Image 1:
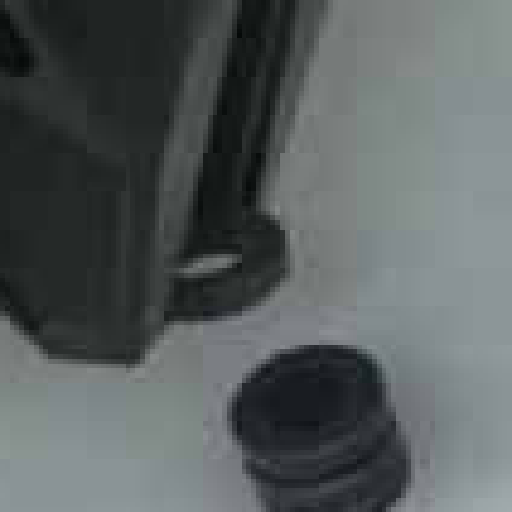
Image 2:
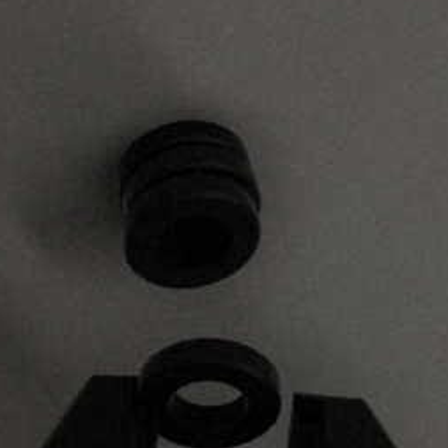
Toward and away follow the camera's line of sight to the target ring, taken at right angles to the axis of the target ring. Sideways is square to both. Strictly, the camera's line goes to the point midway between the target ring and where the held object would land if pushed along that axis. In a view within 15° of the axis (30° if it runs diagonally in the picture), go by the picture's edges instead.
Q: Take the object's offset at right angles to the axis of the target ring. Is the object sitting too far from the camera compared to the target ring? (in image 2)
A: Yes

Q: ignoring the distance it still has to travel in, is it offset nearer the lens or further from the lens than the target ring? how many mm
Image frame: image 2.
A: further from the lens, 3.1 mm

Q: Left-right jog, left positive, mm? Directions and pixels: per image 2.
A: -1.1 mm

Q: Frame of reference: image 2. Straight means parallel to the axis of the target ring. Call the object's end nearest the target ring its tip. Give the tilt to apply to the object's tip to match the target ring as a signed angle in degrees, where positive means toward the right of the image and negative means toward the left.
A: -11°

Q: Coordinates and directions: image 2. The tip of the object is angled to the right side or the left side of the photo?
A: It is angled to the right side.

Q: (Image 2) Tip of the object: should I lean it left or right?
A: Left.
